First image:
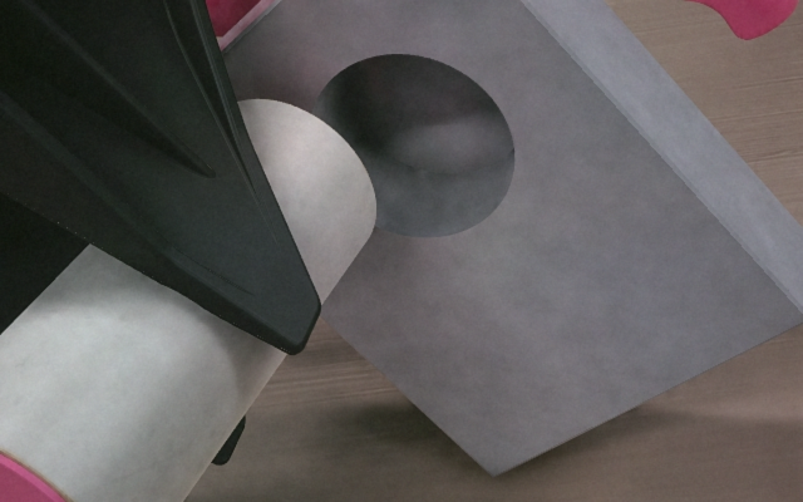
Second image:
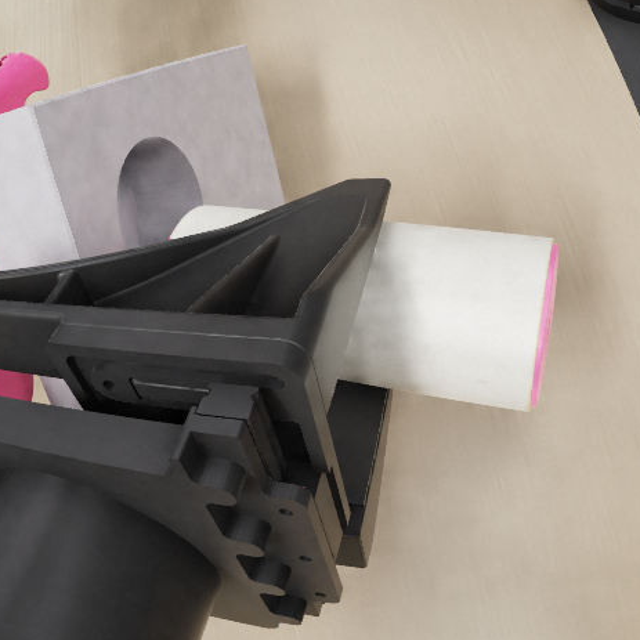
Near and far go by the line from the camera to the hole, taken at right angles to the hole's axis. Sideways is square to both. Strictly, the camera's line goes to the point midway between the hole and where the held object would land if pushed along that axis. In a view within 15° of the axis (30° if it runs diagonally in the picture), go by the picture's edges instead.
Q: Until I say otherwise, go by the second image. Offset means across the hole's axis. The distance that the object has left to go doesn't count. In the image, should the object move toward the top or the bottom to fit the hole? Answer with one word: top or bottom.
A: top

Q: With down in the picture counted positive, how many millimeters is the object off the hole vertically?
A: 21.6 mm

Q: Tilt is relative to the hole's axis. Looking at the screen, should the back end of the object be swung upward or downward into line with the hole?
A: upward

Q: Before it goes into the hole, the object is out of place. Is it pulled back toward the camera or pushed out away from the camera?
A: Pulled back
